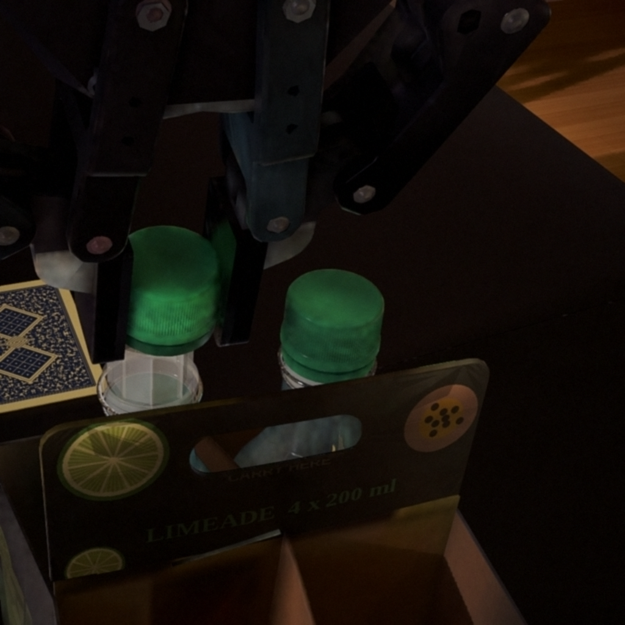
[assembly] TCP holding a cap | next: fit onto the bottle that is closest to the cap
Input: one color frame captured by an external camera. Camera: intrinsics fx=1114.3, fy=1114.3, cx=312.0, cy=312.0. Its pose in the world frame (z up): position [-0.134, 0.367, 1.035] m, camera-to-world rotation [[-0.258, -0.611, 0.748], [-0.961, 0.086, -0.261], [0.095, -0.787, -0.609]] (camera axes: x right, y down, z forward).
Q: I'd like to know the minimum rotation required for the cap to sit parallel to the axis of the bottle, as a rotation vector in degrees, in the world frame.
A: [-1, 8, 0]
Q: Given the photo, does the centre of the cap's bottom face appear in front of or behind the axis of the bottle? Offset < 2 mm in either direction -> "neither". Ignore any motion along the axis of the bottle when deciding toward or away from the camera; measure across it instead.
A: neither
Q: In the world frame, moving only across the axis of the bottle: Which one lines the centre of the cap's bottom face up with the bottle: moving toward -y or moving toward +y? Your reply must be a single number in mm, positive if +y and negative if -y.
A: 3
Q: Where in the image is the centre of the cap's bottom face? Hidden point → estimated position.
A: x=163, y=318
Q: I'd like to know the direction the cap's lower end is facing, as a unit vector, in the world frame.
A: [0.14, 0.02, -0.99]
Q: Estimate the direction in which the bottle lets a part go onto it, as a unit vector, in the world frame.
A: [0.00, 0.00, -1.00]
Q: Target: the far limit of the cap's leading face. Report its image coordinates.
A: x=163, y=281
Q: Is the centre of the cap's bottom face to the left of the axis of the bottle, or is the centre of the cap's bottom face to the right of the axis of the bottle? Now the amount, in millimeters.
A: right, 3 mm
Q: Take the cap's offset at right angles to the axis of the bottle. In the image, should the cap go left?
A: Yes
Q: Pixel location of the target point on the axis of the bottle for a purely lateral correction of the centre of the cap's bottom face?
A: x=150, y=315
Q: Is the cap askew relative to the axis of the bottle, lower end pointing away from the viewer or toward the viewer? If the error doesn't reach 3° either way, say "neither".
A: away
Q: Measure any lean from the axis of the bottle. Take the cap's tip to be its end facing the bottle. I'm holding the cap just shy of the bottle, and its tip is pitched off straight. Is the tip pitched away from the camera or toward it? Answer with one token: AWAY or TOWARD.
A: AWAY
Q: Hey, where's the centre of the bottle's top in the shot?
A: x=150, y=332
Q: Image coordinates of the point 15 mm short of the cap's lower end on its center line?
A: x=167, y=272
